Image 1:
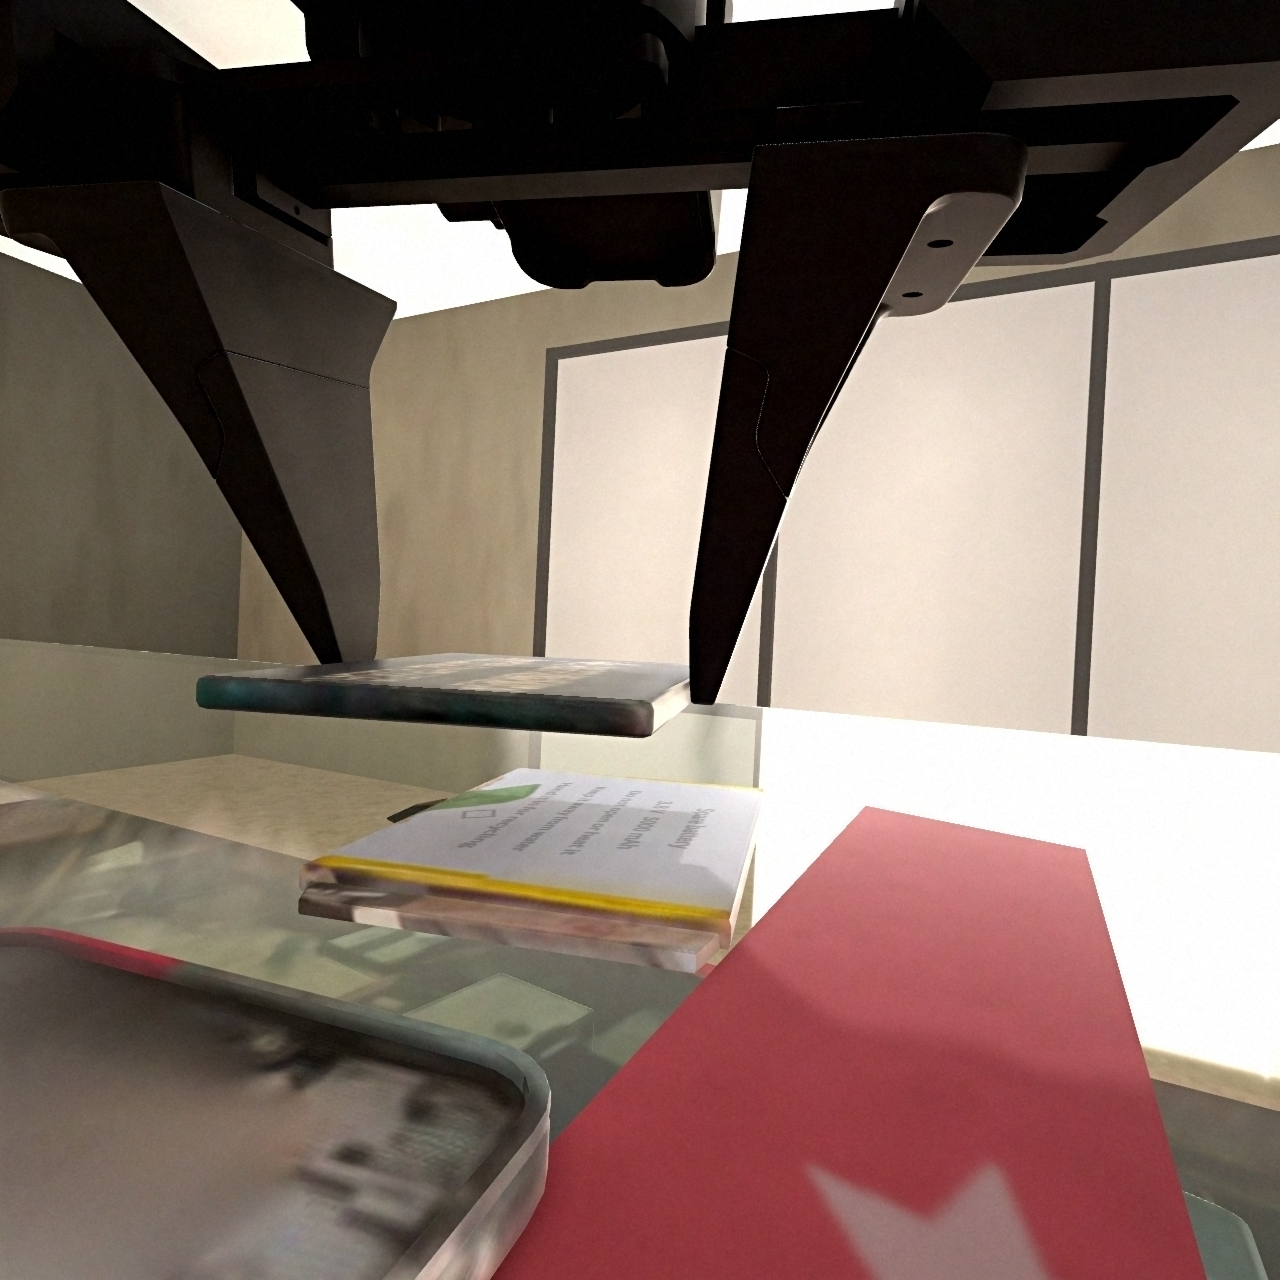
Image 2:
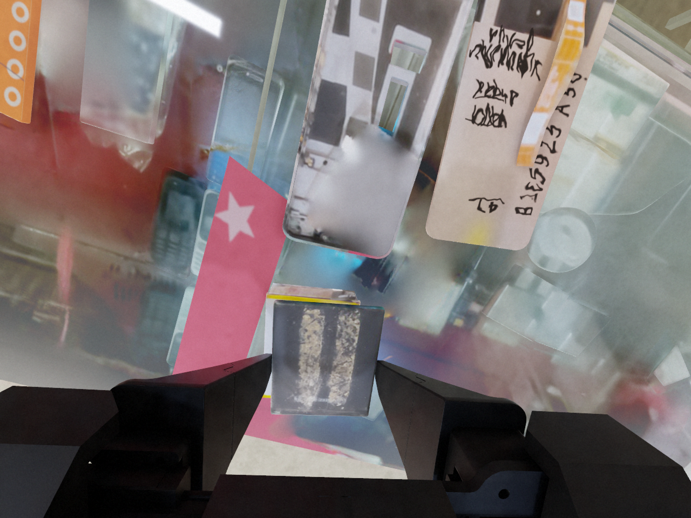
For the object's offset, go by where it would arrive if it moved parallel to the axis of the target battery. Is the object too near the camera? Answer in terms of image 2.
Yes
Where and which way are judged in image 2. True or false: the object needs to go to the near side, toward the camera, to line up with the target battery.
False
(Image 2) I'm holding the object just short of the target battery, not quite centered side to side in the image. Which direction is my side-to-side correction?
Leftward.
